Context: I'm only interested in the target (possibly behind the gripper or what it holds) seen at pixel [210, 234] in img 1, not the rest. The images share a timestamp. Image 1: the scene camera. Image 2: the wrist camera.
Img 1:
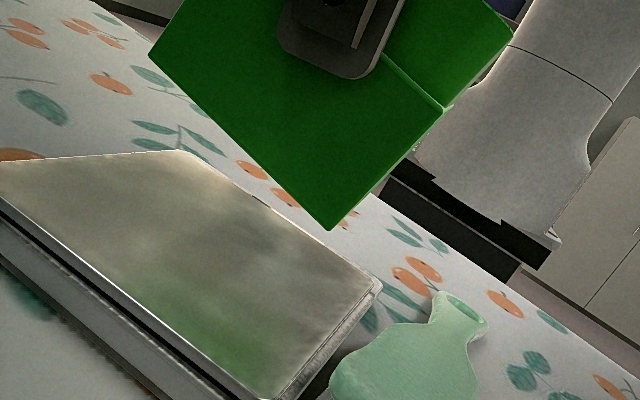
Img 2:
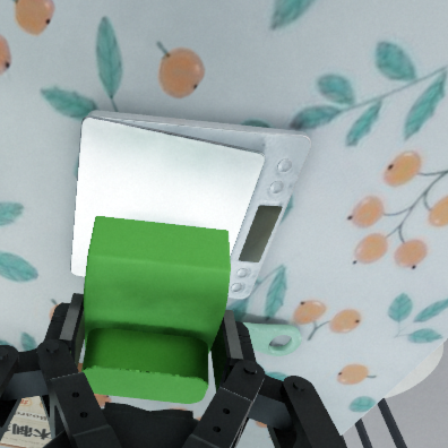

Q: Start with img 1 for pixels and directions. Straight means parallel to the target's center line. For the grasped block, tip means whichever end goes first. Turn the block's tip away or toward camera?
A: toward
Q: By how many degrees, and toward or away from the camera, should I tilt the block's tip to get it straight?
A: 4 degrees, toward the camera.
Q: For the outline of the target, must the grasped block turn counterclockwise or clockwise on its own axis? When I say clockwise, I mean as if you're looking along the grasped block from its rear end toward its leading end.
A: clockwise
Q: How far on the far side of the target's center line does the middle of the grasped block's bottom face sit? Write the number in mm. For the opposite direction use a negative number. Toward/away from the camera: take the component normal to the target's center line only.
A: -1.5
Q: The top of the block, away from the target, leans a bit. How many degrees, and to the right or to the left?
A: 12° to the right
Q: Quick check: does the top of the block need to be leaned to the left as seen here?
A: Yes.
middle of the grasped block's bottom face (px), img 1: [279, 133]
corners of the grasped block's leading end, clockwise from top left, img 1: [144, 54], [248, 66], [375, 188], [328, 233]
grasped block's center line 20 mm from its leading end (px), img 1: [323, 81]
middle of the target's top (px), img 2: [157, 220]
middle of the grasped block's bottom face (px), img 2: [154, 267]
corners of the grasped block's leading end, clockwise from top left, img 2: [95, 214], [229, 229], [202, 310], [95, 298]
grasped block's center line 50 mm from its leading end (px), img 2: [148, 350]
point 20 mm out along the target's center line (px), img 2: [157, 238]
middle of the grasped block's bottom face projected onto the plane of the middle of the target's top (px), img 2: [156, 227]
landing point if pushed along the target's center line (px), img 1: [222, 242]
